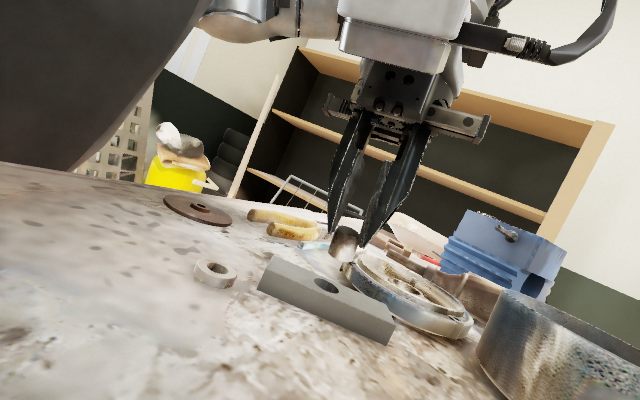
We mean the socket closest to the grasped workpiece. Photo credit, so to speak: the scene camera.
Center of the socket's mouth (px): (326, 285)
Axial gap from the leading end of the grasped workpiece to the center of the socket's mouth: 21.0 mm
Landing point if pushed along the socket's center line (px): (326, 285)
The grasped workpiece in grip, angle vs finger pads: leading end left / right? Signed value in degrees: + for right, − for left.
0
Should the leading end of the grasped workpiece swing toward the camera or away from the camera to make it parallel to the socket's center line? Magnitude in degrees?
Toward, 10°
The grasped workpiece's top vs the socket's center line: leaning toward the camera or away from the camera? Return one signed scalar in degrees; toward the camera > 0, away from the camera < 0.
10
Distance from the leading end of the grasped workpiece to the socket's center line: 0.8 mm
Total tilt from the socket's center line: 11°
